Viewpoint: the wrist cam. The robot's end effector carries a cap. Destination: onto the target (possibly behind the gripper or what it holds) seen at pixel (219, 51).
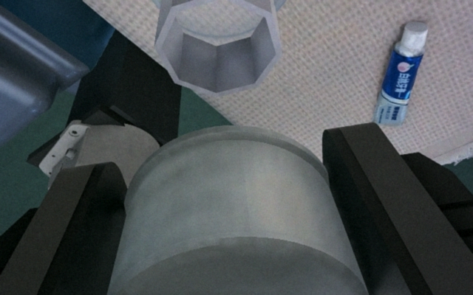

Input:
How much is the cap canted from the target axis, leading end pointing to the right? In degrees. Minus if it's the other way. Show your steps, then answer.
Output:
Leading end at (231, 215)
10 mm back along its center line: (234, 262)
If it were straight, that would be at (233, 274)
The difference has a component of 1.0 px to the right
At about 6.89 px/mm, that's 1.0 / 6.89 = 0.1 mm
Its back end leans asin(0.1 / 10) = 1° that way, so its leading end points to the left
Answer: -1
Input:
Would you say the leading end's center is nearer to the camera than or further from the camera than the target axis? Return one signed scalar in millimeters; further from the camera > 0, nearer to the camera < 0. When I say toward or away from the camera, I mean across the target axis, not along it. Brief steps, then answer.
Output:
Leading end at (231, 215), target at (219, 51)
Gap along the axis ≈ 36.4 mm
Pushed straight on, it lands at (227, 70)
Its miss has a component of 19.7 px further from the camera
Scale that way ≈ 3.7 px/mm
Offset = 19.7 / 3.7 = 5.3 mm
Answer: 5.3
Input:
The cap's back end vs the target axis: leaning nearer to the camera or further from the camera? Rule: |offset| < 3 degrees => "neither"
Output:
Nearer
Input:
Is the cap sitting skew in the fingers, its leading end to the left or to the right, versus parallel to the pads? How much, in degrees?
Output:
0 degrees
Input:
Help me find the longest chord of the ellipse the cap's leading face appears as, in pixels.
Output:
211 px
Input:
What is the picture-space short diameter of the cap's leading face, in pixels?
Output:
159 px
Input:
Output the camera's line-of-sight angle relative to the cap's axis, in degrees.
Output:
42 degrees
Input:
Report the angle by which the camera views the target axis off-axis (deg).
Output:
37 degrees
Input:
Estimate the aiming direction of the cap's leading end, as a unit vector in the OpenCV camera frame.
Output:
[-0.05, -0.54, 0.84]
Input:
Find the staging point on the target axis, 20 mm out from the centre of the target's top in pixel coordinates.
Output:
(220, 120)
